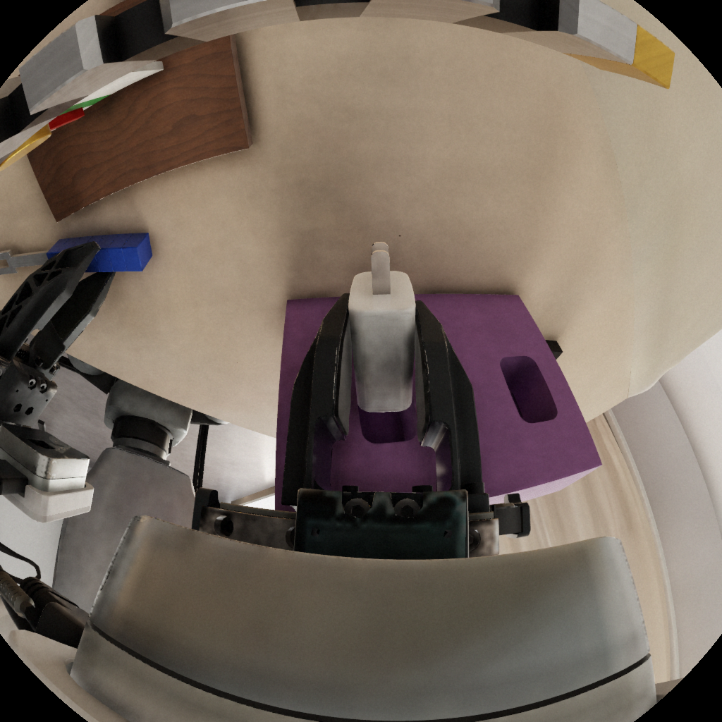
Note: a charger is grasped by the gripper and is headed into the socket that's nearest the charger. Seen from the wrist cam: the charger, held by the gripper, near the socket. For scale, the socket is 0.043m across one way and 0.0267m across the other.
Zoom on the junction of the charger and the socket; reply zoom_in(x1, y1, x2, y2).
zoom_in(200, 200, 550, 550)
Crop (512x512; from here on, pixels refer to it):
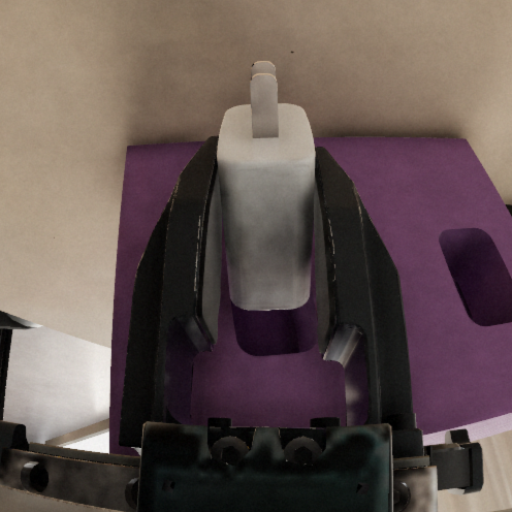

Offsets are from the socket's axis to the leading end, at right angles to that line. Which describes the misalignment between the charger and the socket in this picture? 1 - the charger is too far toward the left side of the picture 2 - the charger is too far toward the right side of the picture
1

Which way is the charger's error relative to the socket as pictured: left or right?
Left

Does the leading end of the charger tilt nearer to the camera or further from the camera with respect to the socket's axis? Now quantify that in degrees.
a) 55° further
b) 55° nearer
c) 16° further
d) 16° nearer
d

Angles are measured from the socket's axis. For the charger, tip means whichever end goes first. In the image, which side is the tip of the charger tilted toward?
Right

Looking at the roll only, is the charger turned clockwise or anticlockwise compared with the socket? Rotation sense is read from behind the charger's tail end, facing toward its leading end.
clockwise

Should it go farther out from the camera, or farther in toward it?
Farther in toward the camera, 3.4 mm.

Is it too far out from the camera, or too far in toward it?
Too far out from the camera, 3.4 mm.
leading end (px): (269, 265)
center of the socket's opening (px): (271, 293)
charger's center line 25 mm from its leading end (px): (267, 194)
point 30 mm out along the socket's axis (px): (281, 235)
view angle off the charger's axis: 51°
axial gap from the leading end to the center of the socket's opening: 10.4 mm
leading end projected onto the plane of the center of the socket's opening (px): (266, 283)
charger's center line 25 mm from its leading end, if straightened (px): (277, 211)
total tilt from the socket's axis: 18°
